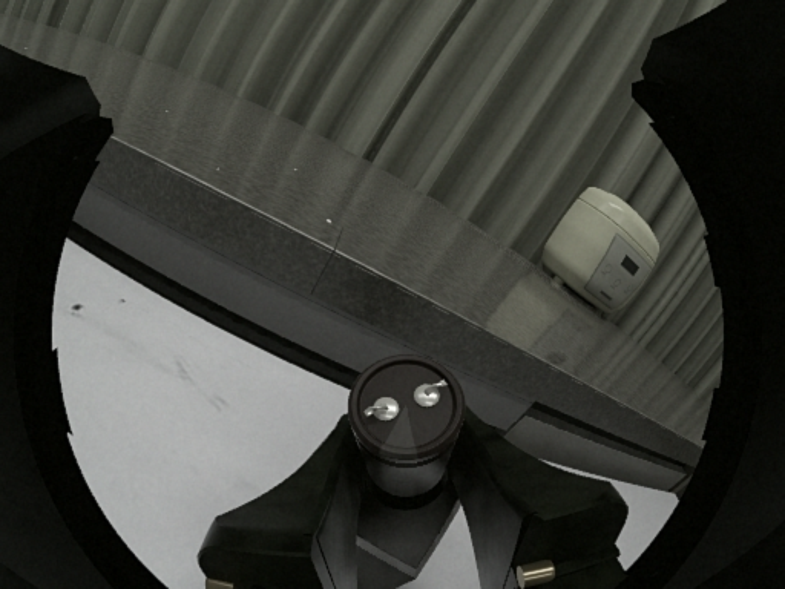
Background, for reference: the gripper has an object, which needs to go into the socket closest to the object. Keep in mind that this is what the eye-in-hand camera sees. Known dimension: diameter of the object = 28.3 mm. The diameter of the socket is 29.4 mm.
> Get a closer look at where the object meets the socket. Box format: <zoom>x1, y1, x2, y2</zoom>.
<zoom>260, 270, 530, 540</zoom>
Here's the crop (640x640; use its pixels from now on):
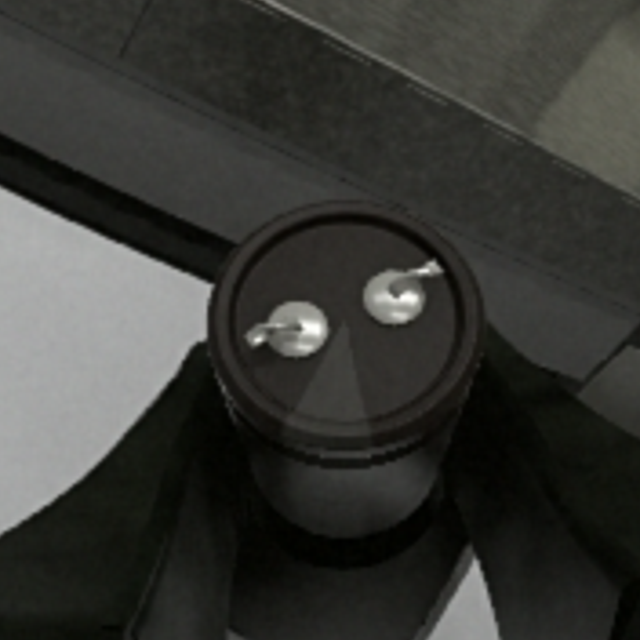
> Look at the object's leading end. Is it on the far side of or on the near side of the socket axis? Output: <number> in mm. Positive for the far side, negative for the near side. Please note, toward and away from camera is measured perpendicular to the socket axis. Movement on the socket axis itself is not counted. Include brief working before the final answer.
Leading end at (345, 449), socket at (345, 479)
Gap along the axis ≈ 2.5 mm
Pushed straight in, it lands at (345, 455)
Its miss has a component of 23.2 px to the far side
Scale that way ≈ 5.84 px/mm
Offset = 23.2 / 5.84 = 4.0 mm
Answer: 4.0
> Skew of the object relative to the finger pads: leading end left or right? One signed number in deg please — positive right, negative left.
0
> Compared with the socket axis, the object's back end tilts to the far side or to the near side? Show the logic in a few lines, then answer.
If it were straight, the object would be seen about 25° from end-on
It's seen about 16° from end-on
Its back end leans 25 - 16 = 9° to the near side, so its leading end points to the far side
Answer: Near side
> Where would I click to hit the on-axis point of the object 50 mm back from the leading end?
(345, 309)
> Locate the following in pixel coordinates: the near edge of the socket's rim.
(351, 569)
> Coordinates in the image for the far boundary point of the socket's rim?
(339, 396)
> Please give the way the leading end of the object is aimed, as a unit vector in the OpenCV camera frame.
[0.03, 0.67, 0.74]
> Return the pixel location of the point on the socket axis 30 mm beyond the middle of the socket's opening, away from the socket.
(338, 385)
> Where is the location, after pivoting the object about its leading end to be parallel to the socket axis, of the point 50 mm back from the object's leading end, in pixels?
(332, 246)
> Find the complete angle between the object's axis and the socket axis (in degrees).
9°
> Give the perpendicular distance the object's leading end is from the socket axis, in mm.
4.0 mm
